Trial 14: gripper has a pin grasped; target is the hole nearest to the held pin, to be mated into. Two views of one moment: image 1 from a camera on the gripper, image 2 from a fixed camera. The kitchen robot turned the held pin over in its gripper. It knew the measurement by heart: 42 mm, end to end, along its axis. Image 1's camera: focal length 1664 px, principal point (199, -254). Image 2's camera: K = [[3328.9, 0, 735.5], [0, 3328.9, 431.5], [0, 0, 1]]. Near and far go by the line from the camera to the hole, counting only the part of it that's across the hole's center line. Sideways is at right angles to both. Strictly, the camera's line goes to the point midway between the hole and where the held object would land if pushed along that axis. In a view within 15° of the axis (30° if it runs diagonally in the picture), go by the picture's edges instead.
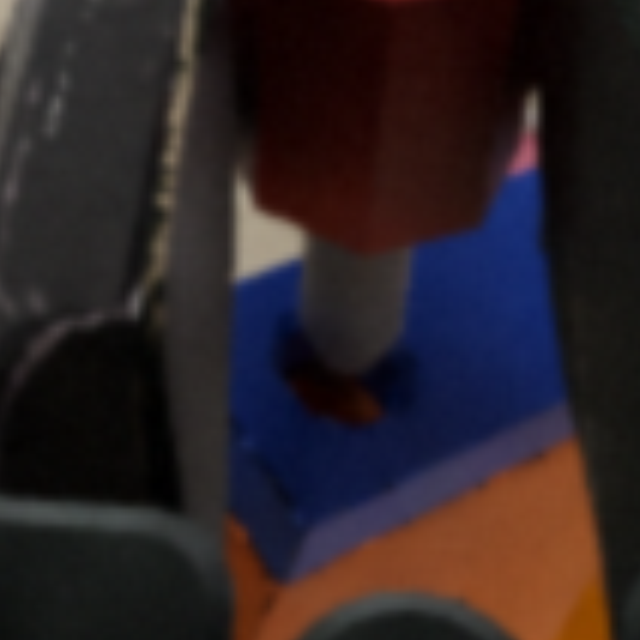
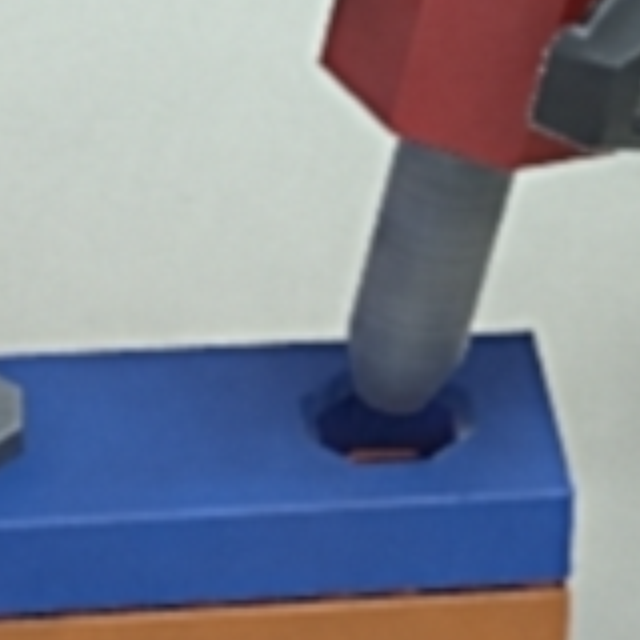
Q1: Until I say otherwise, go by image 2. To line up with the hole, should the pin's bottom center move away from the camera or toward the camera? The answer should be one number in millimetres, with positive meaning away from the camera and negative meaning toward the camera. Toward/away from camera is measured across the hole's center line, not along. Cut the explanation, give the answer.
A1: 0.1
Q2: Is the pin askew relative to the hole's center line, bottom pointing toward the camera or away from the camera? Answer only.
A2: Away
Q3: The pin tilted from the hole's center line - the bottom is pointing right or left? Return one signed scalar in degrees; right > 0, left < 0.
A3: -12.7
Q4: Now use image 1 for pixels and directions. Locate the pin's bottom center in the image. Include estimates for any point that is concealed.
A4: (347, 349)
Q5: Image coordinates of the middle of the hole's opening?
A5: (344, 362)
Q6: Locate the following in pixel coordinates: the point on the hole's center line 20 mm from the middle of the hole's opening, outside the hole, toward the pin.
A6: (428, 158)
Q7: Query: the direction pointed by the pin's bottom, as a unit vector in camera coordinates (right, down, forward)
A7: [-0.01, 0.81, 0.58]
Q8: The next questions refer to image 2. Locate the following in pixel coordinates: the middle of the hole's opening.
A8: (387, 414)
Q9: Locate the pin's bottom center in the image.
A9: (390, 395)
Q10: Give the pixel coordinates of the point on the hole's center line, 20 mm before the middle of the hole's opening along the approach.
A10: (387, 114)
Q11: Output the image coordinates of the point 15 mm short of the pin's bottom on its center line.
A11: (449, 183)
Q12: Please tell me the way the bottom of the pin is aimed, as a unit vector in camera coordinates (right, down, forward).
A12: [-0.28, 0.79, 0.54]
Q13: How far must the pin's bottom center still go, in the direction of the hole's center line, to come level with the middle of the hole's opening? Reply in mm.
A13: 1.4 mm
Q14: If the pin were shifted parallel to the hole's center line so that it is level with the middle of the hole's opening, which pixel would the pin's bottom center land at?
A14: (390, 415)
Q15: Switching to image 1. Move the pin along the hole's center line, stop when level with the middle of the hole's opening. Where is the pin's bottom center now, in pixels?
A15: (342, 362)
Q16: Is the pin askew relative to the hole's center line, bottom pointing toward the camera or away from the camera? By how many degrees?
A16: Away, 8.5 deg
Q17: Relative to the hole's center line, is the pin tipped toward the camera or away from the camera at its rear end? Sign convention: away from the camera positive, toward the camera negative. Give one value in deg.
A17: -8.5
